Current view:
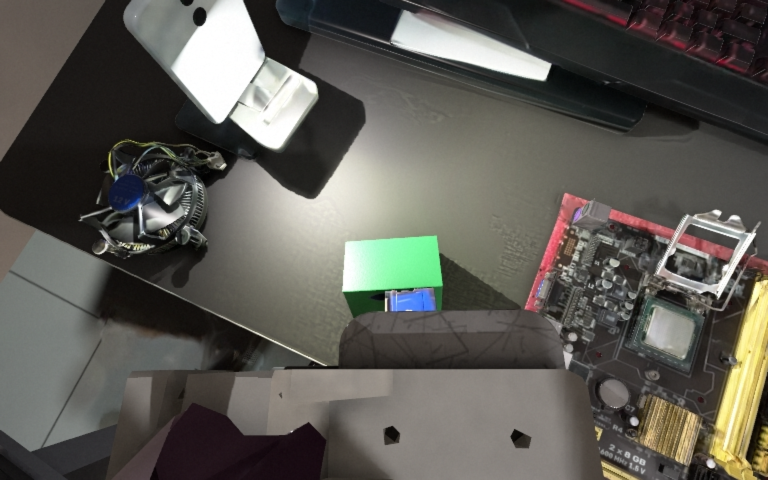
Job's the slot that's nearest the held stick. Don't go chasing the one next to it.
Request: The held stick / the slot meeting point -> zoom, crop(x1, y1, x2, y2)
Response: crop(350, 230, 480, 360)
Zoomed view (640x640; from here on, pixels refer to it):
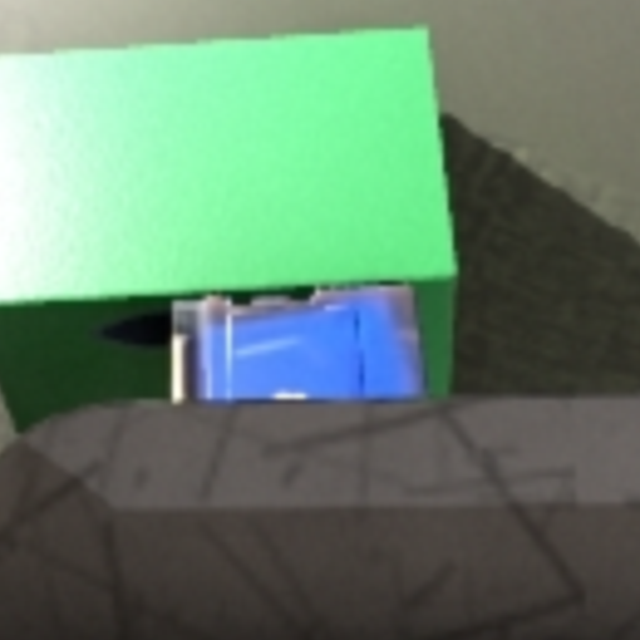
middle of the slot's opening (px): (227, 326)
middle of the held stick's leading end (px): (292, 299)
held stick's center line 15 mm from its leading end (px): (297, 383)
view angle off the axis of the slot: 62 degrees
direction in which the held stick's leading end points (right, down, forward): [0.01, -0.63, 0.78]
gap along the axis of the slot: 3.1 mm
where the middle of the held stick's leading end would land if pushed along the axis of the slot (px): (291, 279)
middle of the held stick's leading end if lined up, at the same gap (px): (227, 345)
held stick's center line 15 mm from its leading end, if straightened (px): (298, 399)
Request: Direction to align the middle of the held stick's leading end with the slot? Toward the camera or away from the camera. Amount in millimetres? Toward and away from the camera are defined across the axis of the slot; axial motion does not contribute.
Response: away, 13.0 mm
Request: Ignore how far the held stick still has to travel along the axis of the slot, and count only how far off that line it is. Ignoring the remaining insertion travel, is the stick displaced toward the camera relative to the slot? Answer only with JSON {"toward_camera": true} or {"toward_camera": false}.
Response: {"toward_camera": true}
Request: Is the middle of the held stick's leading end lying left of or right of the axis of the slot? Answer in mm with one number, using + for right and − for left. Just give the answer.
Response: 9.4
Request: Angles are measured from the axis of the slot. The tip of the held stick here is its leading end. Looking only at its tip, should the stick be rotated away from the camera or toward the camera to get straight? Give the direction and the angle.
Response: Toward the camera, 14°
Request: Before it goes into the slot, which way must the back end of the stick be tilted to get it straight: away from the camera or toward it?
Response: The back end must be tilted 14° away from the camera.
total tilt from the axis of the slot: 14 degrees
